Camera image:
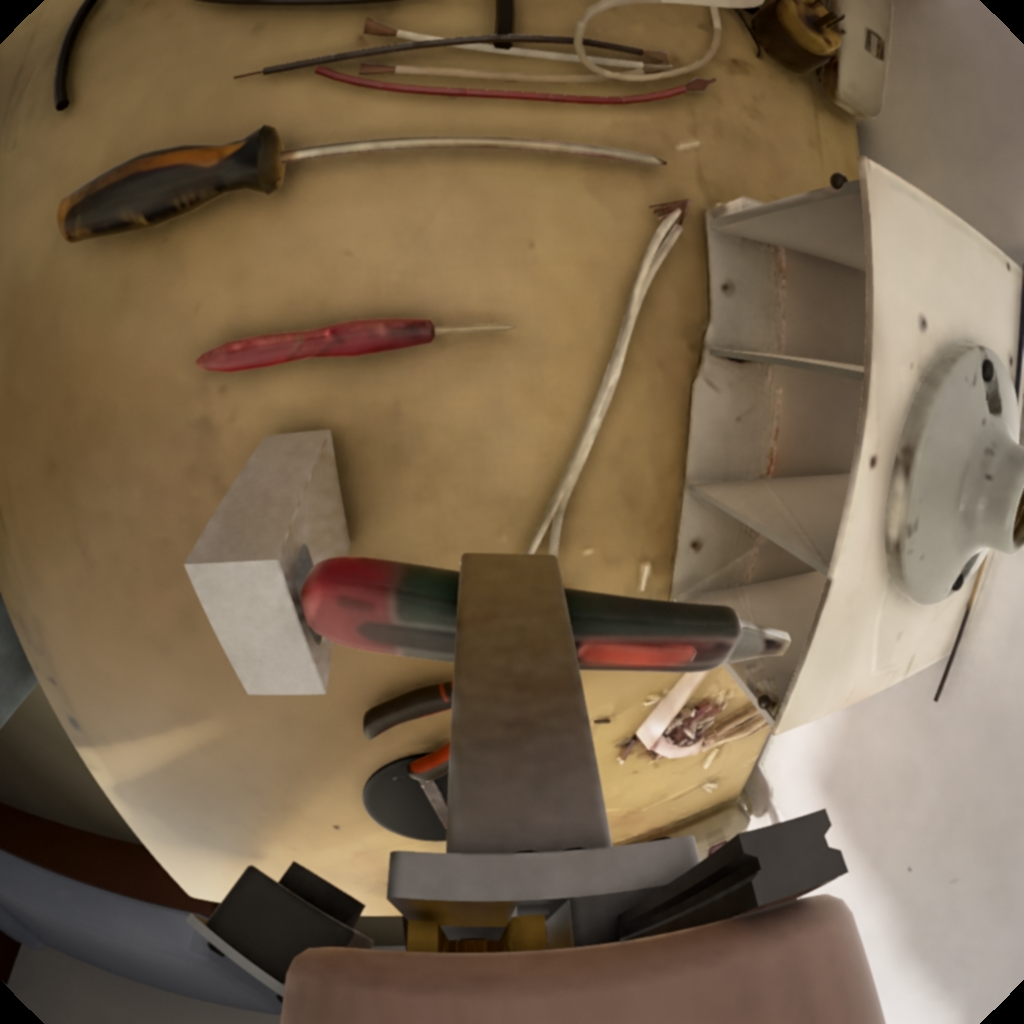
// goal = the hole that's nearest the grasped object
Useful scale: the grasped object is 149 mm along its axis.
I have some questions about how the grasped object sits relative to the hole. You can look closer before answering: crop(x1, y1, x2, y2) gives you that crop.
crop(110, 340, 650, 880)
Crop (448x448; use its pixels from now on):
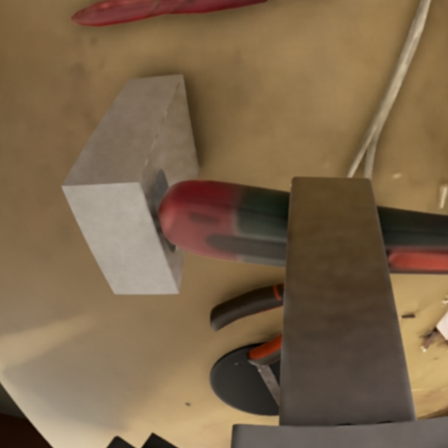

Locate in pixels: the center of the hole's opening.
(166, 212)

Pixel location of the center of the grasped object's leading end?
(167, 213)

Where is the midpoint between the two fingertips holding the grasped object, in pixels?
(328, 222)

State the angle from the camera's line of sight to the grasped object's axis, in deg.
66.2°

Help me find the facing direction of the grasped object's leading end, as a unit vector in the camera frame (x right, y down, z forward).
[-0.99, -0.10, 0.02]

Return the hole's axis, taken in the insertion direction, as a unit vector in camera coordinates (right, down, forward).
[-0.99, 0.07, -0.15]

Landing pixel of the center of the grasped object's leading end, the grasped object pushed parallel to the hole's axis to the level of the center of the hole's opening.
(161, 213)

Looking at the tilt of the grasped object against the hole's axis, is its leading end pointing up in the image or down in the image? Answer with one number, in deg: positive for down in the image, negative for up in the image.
-11.0

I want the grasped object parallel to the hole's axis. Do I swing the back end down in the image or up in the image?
up

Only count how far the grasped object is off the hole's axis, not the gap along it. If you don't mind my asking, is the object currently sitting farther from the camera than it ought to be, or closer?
closer

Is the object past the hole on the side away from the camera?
No

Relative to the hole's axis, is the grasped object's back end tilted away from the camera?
no
